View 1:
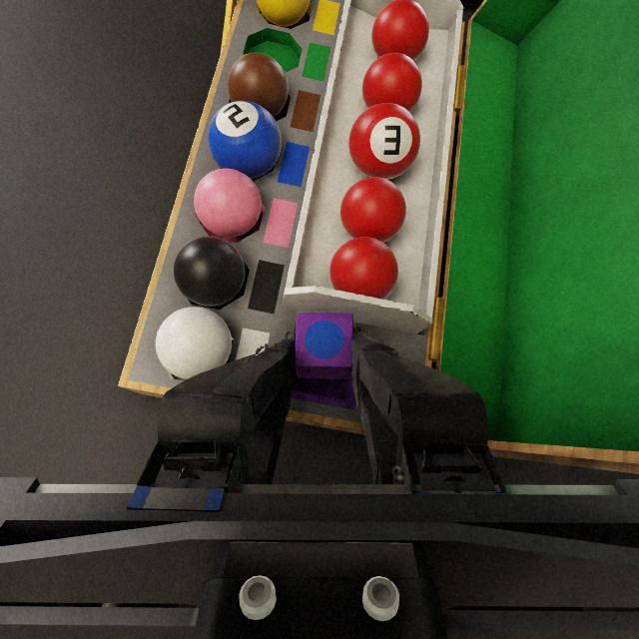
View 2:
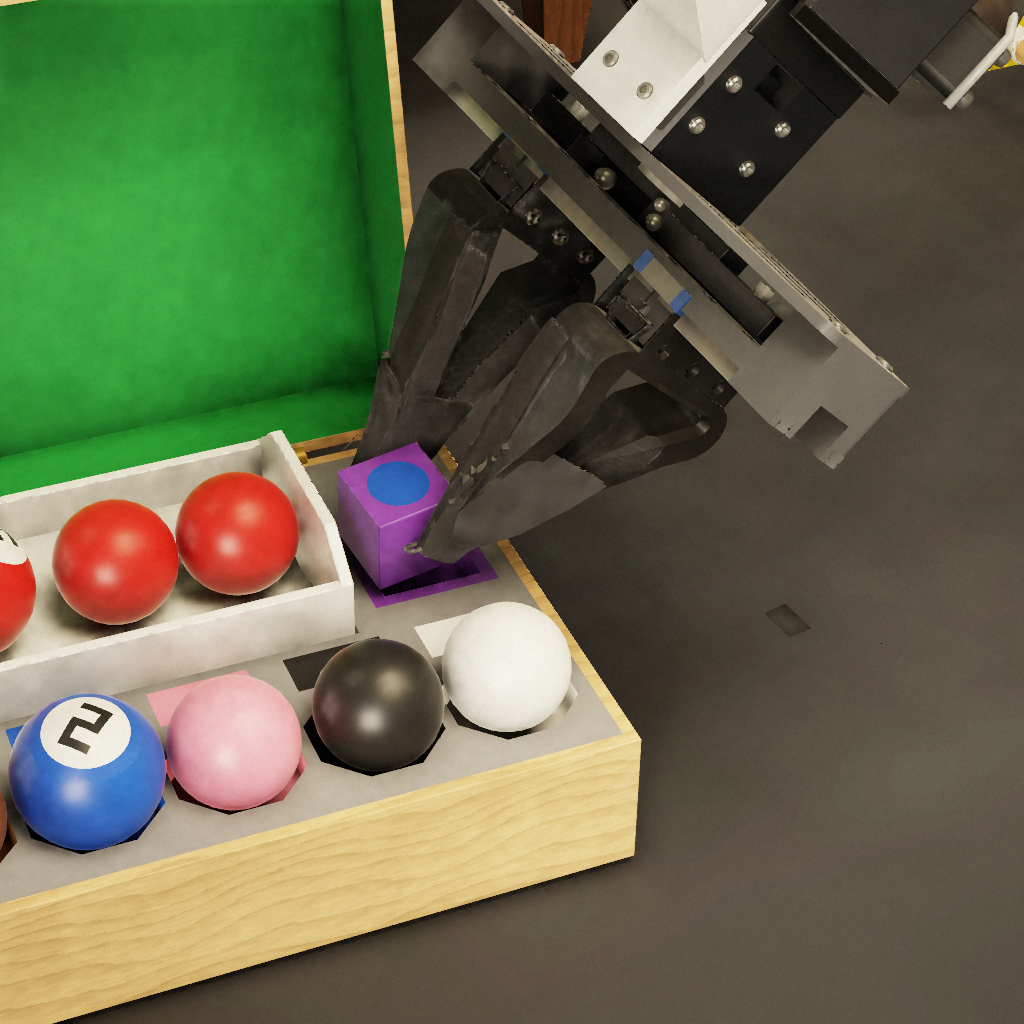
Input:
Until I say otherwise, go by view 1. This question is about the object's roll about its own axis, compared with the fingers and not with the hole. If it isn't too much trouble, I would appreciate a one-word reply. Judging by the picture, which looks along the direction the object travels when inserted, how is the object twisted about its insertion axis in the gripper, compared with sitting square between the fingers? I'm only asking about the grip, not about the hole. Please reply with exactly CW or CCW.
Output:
CW
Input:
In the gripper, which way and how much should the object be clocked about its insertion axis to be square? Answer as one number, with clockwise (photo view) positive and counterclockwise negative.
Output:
-2°
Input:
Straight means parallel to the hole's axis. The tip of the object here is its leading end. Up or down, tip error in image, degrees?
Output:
Down 4°
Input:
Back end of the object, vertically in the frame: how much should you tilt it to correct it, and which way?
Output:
4°, down
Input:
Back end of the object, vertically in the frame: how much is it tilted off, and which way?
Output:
4°, up
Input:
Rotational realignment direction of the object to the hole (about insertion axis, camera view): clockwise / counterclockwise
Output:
clockwise
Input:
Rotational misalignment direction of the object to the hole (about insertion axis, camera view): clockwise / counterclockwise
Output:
counterclockwise
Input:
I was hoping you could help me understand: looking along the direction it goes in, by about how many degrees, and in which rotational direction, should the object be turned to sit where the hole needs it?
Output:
9° clockwise
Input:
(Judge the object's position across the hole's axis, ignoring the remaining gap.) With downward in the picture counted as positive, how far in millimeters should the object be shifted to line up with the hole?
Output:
+4.9 mm
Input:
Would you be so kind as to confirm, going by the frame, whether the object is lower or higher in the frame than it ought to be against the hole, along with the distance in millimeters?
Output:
Higher, 4.9 mm
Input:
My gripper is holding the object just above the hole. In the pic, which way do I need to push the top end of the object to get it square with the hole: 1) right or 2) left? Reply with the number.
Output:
1
